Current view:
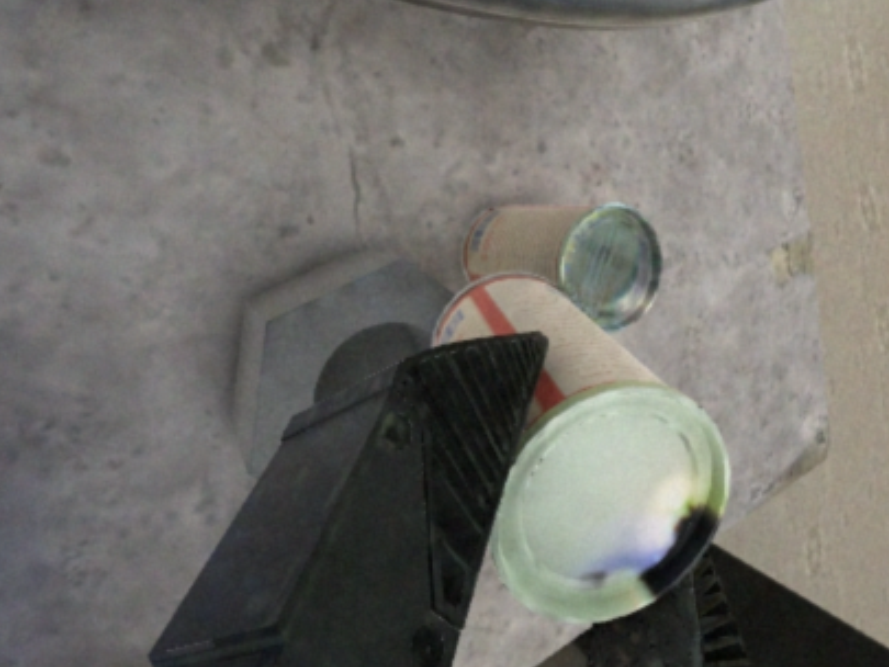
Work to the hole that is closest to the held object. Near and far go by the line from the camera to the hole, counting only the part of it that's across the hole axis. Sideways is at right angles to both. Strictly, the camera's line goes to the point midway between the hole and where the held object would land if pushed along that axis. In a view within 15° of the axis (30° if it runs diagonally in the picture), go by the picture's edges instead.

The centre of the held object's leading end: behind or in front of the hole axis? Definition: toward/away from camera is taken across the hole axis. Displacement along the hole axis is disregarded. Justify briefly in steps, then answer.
Leading end at (508, 345), hole at (388, 393)
Gap along the axis ≈ 44.0 mm
Pushed straight in, it lands at (453, 323)
Its miss has a component of 19.4 px away from the viewer
Scale that way ≈ 2.39 px/mm
Offset = 19.4 / 2.39 = 8.1 mm
Answer: behind

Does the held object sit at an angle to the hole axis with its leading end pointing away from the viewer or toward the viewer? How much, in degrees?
away, 8 degrees

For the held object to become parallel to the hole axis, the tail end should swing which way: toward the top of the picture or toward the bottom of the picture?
up
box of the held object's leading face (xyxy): [431, 271, 580, 416]
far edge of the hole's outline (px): (443, 421)
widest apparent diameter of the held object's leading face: 156 px
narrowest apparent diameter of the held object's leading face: 138 px
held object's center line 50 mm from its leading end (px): (556, 416)
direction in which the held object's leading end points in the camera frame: [-0.32, -0.20, 0.93]
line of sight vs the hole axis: 25 degrees
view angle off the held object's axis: 26 degrees
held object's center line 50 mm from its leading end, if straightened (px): (601, 382)
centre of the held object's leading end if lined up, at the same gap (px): (434, 430)
